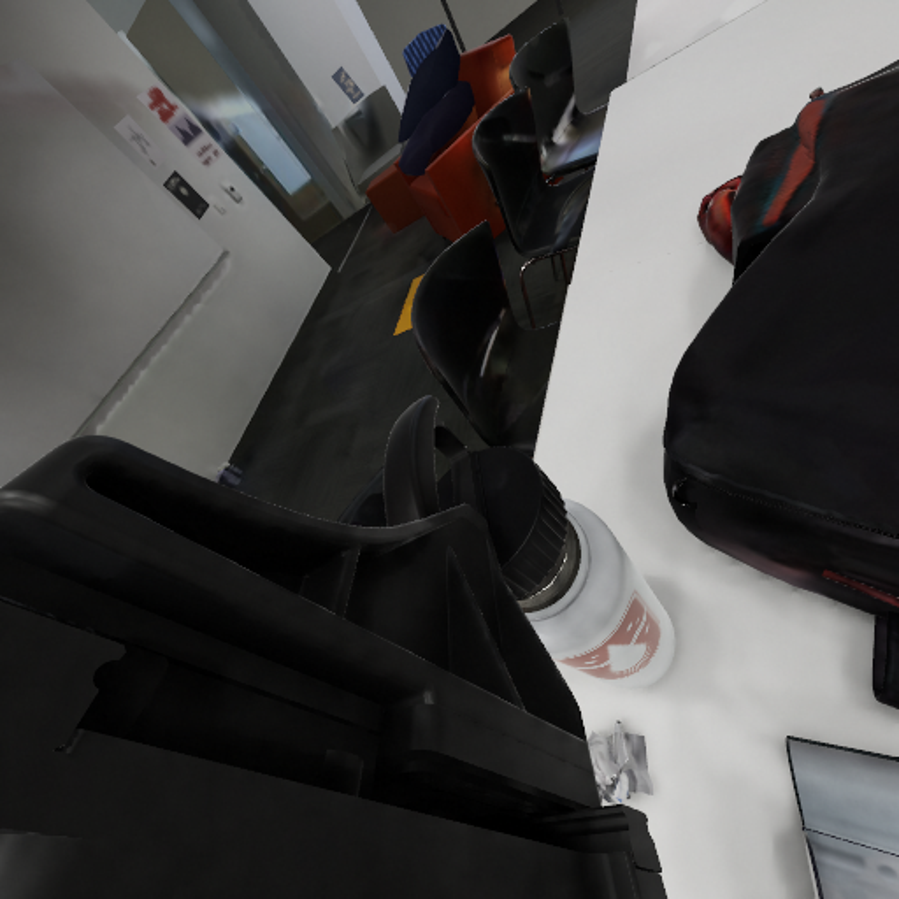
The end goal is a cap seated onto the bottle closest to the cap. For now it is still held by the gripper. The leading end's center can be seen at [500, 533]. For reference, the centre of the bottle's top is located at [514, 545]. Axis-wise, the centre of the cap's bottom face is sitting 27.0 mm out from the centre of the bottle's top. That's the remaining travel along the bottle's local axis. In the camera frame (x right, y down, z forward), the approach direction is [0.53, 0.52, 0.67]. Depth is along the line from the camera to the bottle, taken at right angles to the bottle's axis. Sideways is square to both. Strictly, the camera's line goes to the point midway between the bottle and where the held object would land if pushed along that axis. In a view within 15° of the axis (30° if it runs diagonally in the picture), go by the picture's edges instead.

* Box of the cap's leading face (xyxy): [443, 472, 568, 608]
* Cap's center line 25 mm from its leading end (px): [468, 508]
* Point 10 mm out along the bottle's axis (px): [506, 538]
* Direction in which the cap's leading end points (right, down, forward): [0.62, 0.56, 0.54]
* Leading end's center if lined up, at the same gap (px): [491, 526]
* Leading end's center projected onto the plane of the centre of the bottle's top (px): [523, 553]

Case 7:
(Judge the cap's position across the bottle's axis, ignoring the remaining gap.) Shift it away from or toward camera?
Away

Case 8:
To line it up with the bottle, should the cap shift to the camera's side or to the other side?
the other side

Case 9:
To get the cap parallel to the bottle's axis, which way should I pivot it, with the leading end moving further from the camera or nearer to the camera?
Further
